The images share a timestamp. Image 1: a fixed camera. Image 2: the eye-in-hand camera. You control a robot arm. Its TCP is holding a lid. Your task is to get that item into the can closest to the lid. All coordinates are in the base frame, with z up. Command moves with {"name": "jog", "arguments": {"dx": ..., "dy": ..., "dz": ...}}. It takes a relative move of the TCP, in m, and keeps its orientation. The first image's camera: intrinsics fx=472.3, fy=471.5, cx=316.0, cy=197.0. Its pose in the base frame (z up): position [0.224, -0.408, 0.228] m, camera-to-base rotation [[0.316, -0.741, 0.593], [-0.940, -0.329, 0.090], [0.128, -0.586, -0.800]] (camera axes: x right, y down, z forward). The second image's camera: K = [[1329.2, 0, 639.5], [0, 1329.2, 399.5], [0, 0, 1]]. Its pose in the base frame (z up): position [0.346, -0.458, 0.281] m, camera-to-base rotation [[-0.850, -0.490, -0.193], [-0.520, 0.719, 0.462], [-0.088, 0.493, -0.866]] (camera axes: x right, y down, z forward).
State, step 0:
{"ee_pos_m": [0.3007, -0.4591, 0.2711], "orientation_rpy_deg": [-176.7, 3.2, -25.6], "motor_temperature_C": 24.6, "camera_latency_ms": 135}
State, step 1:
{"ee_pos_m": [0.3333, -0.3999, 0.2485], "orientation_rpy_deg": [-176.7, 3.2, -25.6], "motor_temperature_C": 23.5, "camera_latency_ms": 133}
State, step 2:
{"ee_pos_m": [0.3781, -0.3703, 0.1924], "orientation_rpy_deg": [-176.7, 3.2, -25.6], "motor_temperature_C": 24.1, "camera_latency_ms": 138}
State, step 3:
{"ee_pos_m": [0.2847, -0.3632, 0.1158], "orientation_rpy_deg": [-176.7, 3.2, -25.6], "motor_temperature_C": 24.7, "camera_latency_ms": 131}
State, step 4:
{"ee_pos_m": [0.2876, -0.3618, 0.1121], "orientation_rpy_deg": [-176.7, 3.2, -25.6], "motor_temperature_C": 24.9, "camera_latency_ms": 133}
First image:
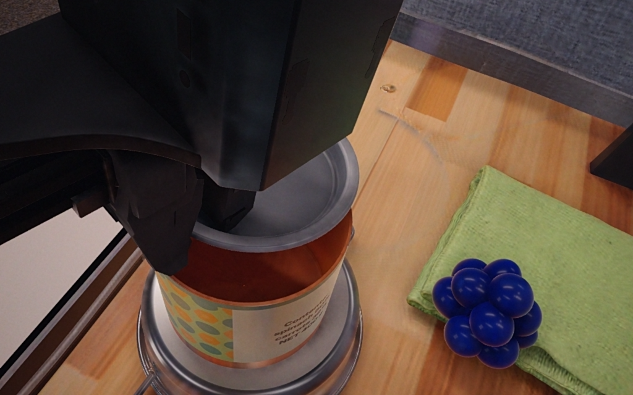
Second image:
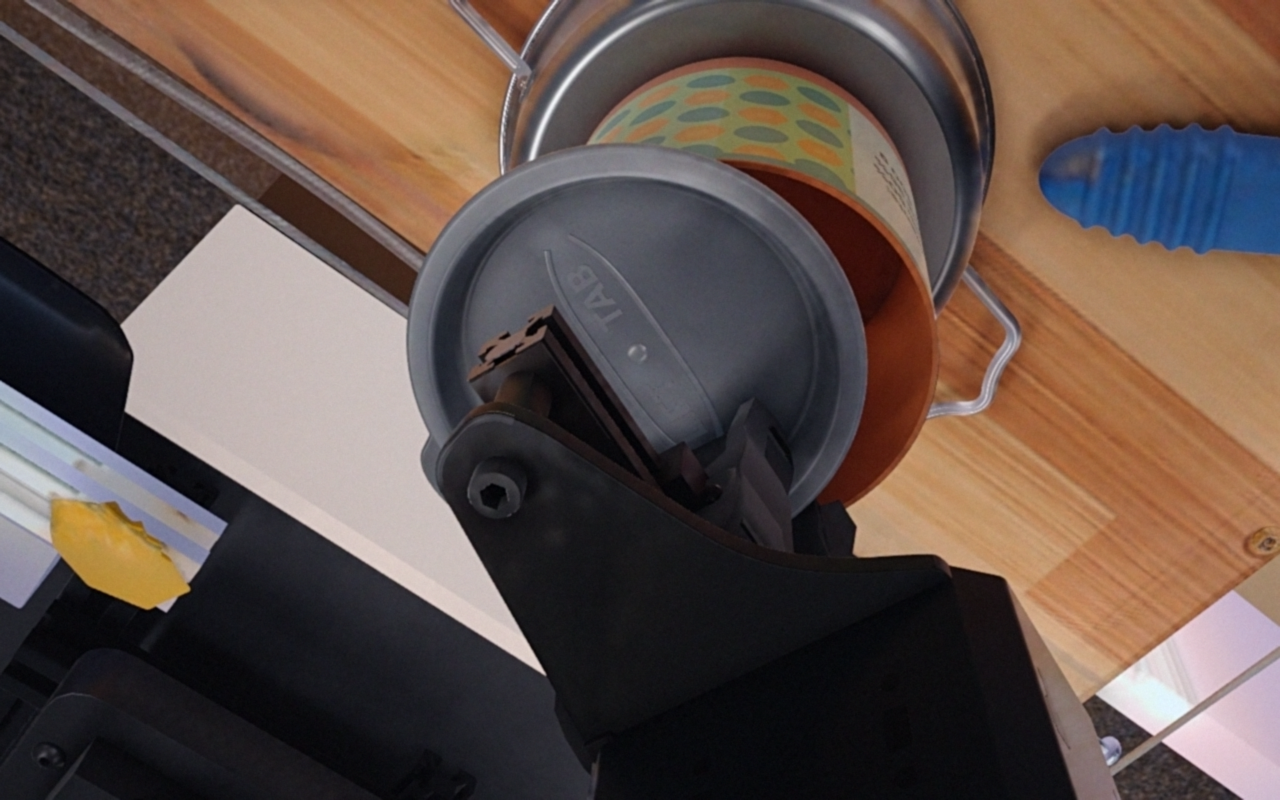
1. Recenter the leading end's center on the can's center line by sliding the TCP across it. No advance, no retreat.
{"name": "jog", "arguments": {"dx": -0.0116, "dy": -0.0041, "dz": 0.0000}}

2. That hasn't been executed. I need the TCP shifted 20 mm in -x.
{"name": "jog", "arguments": {"dx": -0.0200, "dy": 0.0000, "dz": 0.0000}}

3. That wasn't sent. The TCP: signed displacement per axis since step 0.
[-0.0131, 0.0973, -0.1590]
